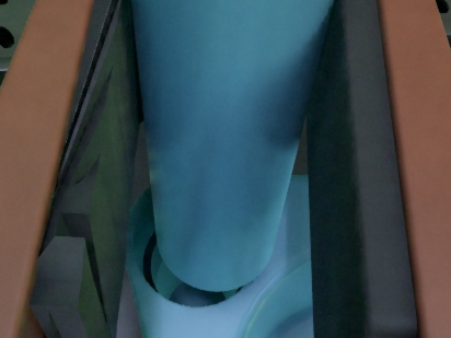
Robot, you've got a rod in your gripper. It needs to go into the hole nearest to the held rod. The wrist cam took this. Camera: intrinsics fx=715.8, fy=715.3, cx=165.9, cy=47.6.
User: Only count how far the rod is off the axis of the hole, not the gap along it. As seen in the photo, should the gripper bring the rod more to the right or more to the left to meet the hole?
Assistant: It should bring it more to the left.
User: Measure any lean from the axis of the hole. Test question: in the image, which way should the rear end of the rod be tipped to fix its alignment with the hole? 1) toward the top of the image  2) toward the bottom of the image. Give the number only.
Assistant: 2
